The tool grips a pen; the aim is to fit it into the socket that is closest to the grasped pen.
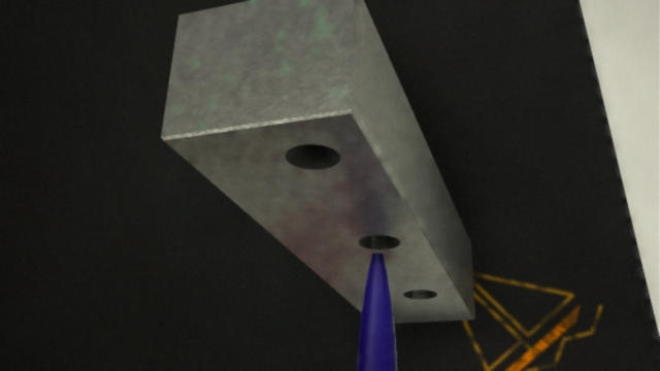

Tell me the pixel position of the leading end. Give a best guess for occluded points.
(377, 253)
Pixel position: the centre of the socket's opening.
(379, 242)
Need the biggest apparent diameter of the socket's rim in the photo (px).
42 px
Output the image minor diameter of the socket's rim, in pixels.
14 px
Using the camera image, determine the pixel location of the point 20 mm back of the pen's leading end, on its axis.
(377, 340)
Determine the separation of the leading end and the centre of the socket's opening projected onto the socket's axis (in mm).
1 mm
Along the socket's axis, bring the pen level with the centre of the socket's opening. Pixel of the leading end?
(377, 247)
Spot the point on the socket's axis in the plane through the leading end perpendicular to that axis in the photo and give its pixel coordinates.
(379, 248)
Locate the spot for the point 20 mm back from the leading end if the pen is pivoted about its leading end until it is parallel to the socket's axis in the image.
(377, 338)
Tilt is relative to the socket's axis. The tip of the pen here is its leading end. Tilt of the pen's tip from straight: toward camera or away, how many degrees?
Toward, 15°
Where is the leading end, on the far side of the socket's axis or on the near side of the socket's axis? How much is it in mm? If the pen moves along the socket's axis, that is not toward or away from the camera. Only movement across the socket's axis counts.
far side, 4 mm
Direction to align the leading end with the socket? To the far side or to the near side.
near side
